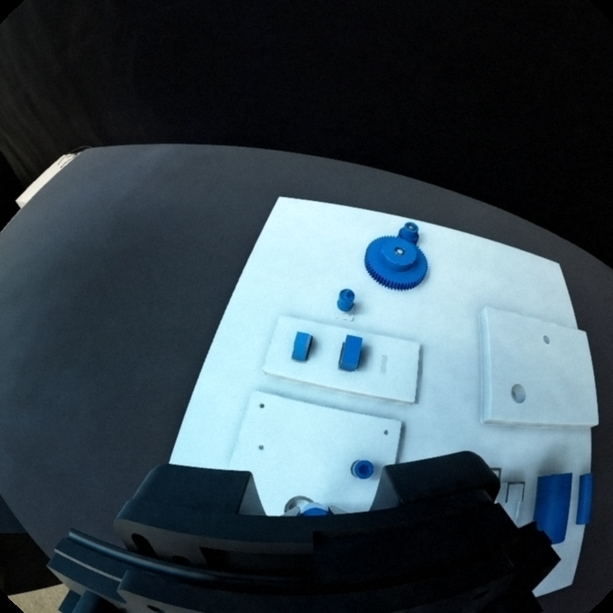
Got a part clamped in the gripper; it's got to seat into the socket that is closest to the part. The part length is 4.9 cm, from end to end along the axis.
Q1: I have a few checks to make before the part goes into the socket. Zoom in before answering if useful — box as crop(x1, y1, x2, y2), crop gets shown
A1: crop(280, 470, 380, 570)
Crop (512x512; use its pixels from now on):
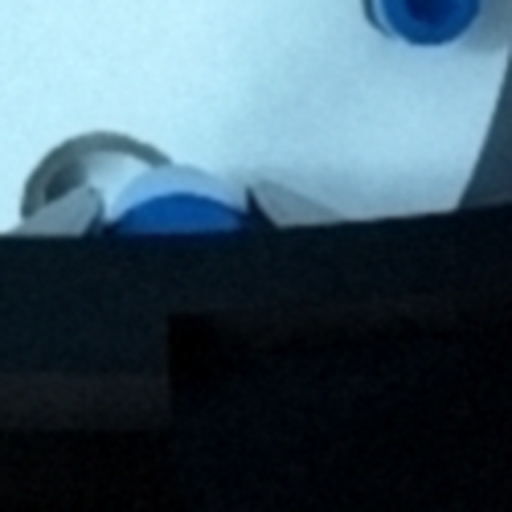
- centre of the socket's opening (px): (106, 211)
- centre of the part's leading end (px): (175, 224)
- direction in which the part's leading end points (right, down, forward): [0.02, 0.58, 0.81]

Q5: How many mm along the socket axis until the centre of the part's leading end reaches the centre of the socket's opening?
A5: Can't tell exactly when looking along the axis: about 6 to 28 mm. A look from the side would settle it.
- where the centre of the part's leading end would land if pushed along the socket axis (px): (173, 204)

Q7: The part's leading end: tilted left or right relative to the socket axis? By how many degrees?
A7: right, 0.2 degrees

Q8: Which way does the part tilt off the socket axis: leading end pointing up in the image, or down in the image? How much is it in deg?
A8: down, 4.4 degrees
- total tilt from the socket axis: 4.4 degrees
